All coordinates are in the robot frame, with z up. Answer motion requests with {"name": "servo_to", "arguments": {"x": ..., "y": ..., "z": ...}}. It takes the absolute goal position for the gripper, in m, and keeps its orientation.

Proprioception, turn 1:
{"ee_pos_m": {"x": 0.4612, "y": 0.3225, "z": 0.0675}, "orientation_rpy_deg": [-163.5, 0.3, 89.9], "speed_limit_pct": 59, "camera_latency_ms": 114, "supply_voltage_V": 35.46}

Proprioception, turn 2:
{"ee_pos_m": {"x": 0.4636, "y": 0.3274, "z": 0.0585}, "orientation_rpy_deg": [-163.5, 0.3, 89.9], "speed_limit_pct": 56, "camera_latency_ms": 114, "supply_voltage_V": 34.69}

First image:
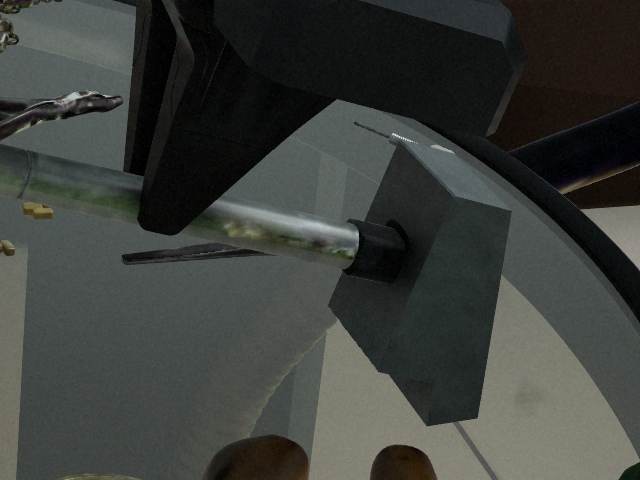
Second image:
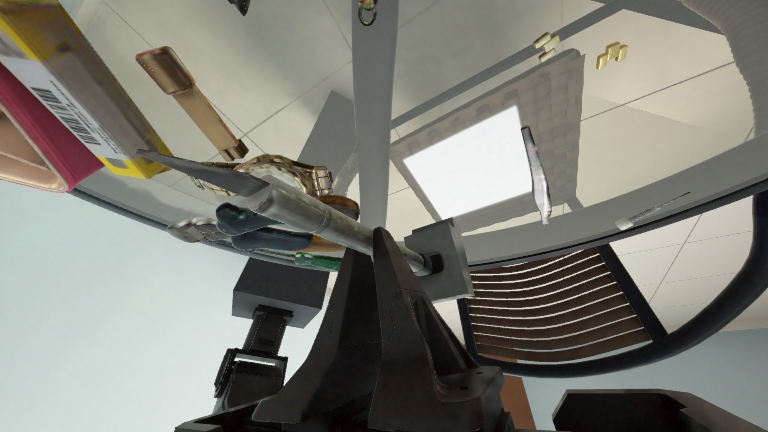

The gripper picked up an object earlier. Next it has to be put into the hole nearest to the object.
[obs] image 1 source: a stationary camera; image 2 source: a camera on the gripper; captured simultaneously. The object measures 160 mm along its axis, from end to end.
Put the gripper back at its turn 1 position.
{"name": "servo_to", "arguments": {"x": 0.4612, "y": 0.3225, "z": 0.0675}}
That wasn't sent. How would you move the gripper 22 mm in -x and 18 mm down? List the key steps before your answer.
Now at {"x": 0.4636, "y": 0.3274, "z": 0.0585}
Move by {"x": -0.0220, "y": 0.0000, "z": -0.0180}
x: 0.4636 - 0.0220 = 0.4416
y: 0.3274 + 0.0000 = 0.3274
z: 0.0585 - 0.0180 = 0.0405
Answer: {"name": "servo_to", "arguments": {"x": 0.4416, "y": 0.3274, "z": 0.0405}}
